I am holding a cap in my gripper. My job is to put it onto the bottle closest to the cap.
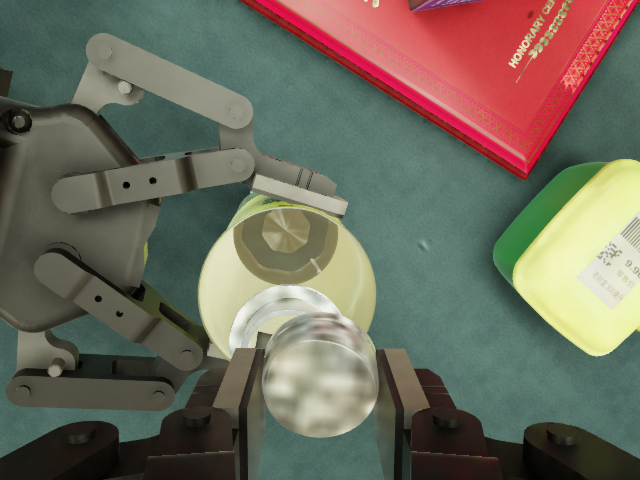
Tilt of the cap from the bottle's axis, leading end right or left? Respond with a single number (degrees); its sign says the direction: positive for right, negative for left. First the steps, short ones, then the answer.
Leading end at [320, 362]
10 mm back along its center line: [320, 384]
If it were straight, that would be at [323, 378]
The difference has a component of 3.7 px left
At about 4.31 px/mm, that's 3.7 / 4.31 = 0.9 mm
Its back end leans asin(0.9 / 10) = 5° that way, so its leading end points right
Final answer: 5
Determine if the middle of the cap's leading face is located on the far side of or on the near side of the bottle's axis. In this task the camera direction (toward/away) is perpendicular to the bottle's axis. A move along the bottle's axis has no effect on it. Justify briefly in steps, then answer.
Leading end at [320, 362], bottle at [289, 356]
Gap along the axis ≈ 4.8 mm
Pushed straight on, it lands at [319, 355]
Its miss has a component of 3.1 px to the far side
Scale that way ≈ 3.75 px/mm
Offset = 3.1 / 3.75 = 0.8 mm
Final answer: far side
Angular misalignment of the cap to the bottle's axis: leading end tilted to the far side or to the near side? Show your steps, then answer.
Leading end at [320, 362]
10 mm back along its center line: [320, 384]
If it were straight, that would be at [323, 378]
The difference has a component of 6.5 px to the far side
At about 4.07 px/mm, that's 6.5 / 4.07 = 1.6 mm
Its back end leans asin(1.6 / 10) = 9° that way, so its leading end points to the near side
Final answer: near side
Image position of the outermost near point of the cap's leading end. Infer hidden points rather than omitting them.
[313, 311]
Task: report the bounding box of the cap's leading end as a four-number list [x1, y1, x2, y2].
[263, 311, 377, 411]
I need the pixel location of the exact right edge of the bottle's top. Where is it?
[338, 350]
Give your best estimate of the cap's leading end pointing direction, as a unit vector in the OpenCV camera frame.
[0.00, -0.34, 0.94]
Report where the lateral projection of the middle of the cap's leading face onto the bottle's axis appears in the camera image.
[289, 363]
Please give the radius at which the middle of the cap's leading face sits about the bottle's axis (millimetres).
7.6
